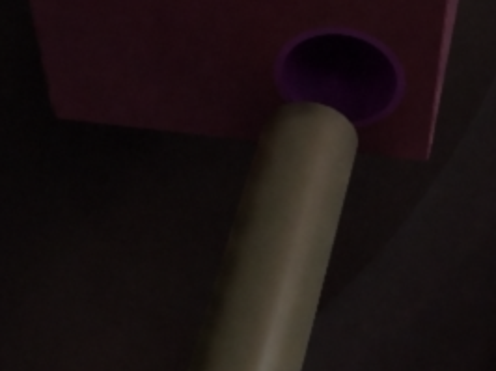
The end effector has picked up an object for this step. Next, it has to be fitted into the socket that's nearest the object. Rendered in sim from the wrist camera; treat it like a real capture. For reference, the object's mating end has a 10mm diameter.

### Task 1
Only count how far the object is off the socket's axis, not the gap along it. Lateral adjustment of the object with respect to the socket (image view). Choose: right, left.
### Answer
Right
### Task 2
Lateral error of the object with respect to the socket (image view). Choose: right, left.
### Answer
Left
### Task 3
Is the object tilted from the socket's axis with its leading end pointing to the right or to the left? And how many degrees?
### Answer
right, 1°
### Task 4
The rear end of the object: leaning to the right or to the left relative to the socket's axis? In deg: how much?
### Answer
left, 1°
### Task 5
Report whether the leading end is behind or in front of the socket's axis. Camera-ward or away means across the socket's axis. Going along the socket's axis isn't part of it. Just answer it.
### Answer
behind
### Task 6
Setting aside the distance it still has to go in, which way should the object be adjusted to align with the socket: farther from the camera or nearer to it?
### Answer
Nearer
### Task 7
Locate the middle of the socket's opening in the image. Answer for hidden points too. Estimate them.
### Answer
(338, 79)
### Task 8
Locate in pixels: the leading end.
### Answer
(310, 137)
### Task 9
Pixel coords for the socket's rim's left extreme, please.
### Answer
(281, 66)
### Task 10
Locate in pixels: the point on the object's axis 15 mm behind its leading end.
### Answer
(279, 246)
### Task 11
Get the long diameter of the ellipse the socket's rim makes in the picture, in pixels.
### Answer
116 px
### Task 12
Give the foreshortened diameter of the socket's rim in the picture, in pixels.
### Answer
86 px
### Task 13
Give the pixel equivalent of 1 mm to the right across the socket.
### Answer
9.9
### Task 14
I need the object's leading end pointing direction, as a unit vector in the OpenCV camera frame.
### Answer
[0.27, -0.82, 0.50]
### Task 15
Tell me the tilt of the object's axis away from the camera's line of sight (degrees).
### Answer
47°
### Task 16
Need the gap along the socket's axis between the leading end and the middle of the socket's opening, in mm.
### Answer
3.0 mm
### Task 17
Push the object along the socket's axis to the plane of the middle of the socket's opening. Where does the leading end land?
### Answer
(315, 117)
